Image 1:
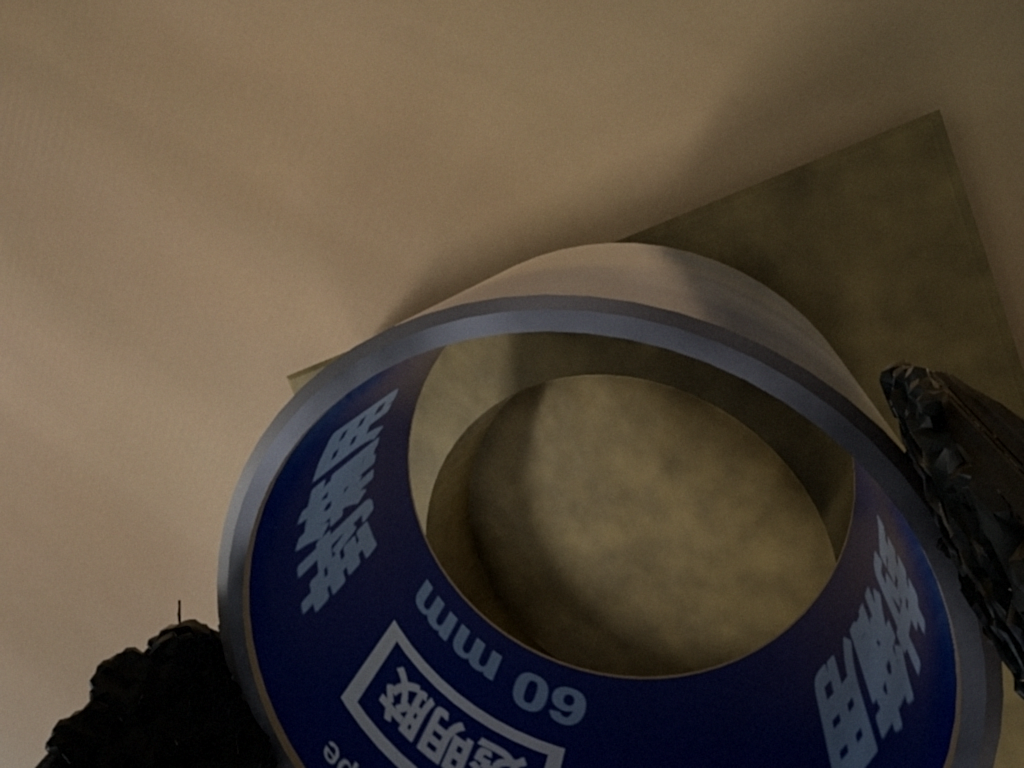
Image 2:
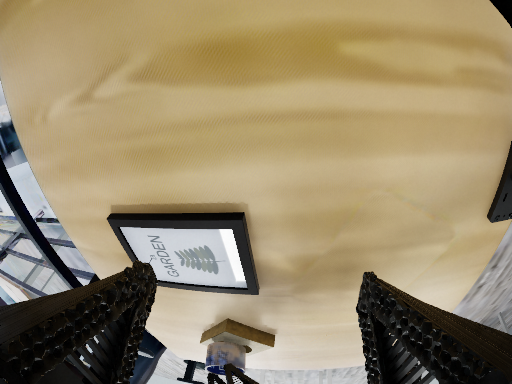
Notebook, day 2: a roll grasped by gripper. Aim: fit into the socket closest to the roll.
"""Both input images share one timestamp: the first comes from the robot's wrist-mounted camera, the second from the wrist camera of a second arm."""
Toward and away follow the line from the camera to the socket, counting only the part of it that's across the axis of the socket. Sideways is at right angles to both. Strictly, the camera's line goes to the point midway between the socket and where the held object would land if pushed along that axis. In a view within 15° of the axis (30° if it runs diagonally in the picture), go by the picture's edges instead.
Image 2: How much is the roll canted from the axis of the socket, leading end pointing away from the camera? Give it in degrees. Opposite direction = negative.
5

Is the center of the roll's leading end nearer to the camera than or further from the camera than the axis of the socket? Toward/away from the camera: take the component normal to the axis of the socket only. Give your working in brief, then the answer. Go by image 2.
Image 2: leading end at [226, 349], socket at [233, 347]
Image 1: leading end at [615, 486], socket at [611, 578]
Let g be the gap along the axis, d the offset away from image 2's camera, and s the offset to the right in image 2
s ≈ -14.8 mm
In image 2 it looks 6.3 mm out along the axis: 0.95 g + 0.31 d = 6.3
In image 1 it looks -14.1 mm out along the axis: 0.53 g + 0.8 d + 0.28 s = -14.1
Solving: g = 13.6 mm, d = -21.5 mm
Answer: nearer

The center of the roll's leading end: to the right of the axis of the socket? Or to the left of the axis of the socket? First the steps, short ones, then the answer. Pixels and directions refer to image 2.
Leading end at [226, 349], socket at [233, 347]
Gap along the axis ≈ 13.8 mm
Pushed straight in, it lands at [227, 343]
Its miss has a component of 6.6 px to the left
Scale that way ≈ 0.45 px/mm
Offset = 6.6 / 0.45 = 14.7 mm
Answer: left
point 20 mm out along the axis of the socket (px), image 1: [582, 632]
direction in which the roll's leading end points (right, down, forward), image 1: [0.24, -0.27, 0.93]
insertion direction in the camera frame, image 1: [0.38, -0.24, 0.90]
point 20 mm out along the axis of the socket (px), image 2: [232, 355]
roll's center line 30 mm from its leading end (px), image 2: [225, 361]
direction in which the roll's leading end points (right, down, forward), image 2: [-0.01, -0.50, 0.87]
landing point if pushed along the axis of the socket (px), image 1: [633, 459]
